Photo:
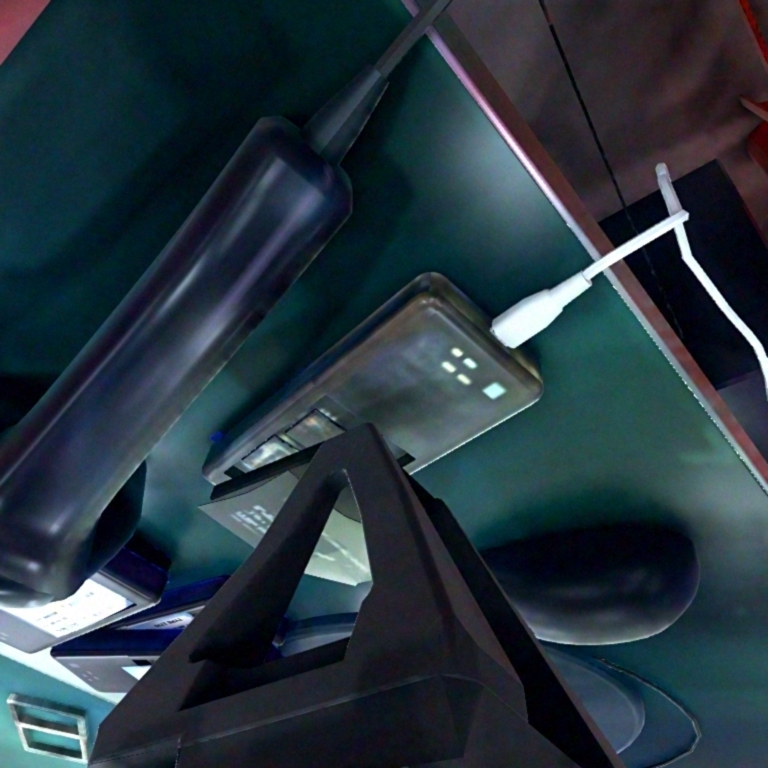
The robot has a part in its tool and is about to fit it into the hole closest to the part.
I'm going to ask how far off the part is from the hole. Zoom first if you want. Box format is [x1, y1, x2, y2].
[80, 170, 540, 630]
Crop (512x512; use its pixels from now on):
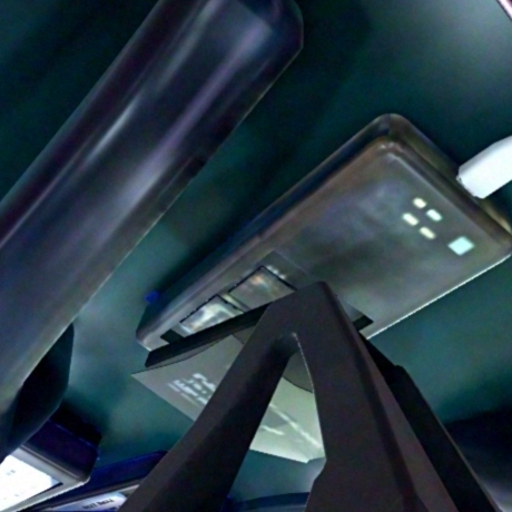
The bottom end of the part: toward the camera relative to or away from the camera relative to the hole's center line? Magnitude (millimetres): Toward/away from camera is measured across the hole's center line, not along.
Toward, 19.7 mm
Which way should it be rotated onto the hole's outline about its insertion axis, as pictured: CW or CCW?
CCW
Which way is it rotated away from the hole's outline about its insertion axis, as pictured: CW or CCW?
CW
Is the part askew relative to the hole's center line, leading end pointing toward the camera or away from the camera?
Toward
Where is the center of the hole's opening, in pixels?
(262, 329)
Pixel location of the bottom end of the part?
(270, 357)
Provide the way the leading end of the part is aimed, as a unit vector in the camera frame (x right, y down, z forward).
[0.13, -0.70, 0.70]
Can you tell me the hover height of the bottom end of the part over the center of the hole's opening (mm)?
23.0 mm
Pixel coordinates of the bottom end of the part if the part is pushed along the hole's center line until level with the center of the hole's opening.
(286, 288)
